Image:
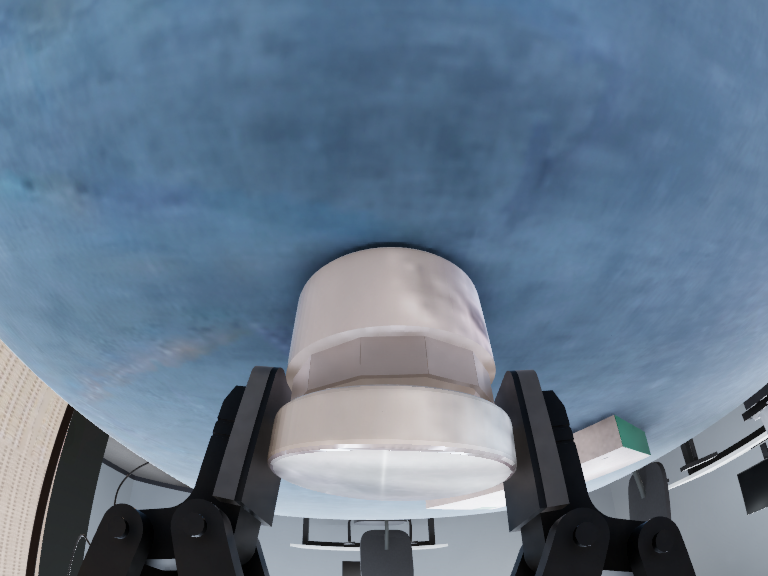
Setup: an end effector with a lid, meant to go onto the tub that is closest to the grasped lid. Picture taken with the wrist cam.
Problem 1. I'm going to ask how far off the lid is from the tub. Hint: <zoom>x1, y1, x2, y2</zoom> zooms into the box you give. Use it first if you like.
<zoom>210, 236, 550, 576</zoom>
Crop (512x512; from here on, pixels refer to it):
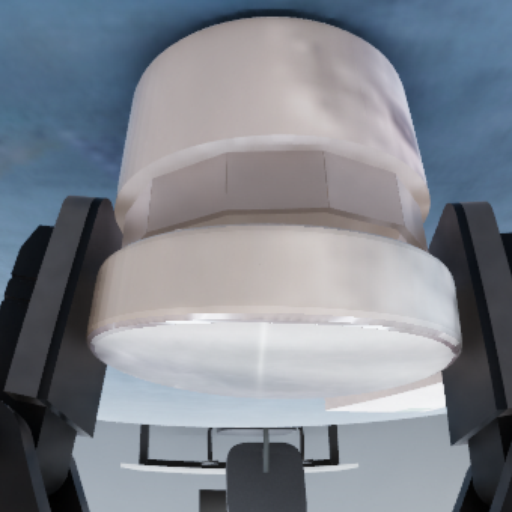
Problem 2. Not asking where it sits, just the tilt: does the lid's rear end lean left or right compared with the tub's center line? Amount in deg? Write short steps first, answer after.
Leading end at (275, 299)
10 mm back along its center line: (273, 357)
If it were straight, that would be at (277, 357)
The difference has a component of 3.4 px left
At about 6.35 px/mm, that's 3.4 / 6.35 = 0.5 mm
Its rear end leans asin(0.5 / 10) = 3° that way, so its leading end points right
Answer: Left, 3°
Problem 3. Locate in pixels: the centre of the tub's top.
(274, 279)
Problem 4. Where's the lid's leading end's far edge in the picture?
(276, 343)
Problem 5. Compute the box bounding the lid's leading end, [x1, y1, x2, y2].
[98, 219, 453, 343]
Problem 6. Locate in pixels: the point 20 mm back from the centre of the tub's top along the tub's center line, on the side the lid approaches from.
(278, 393)
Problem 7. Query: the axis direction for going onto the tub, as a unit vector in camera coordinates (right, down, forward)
[-0.02, -0.74, 0.67]
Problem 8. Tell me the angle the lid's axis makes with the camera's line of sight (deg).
71°
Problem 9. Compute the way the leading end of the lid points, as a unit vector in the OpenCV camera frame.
[0.03, -0.74, 0.68]
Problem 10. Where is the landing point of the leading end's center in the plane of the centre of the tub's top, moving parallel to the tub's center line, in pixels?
(274, 277)
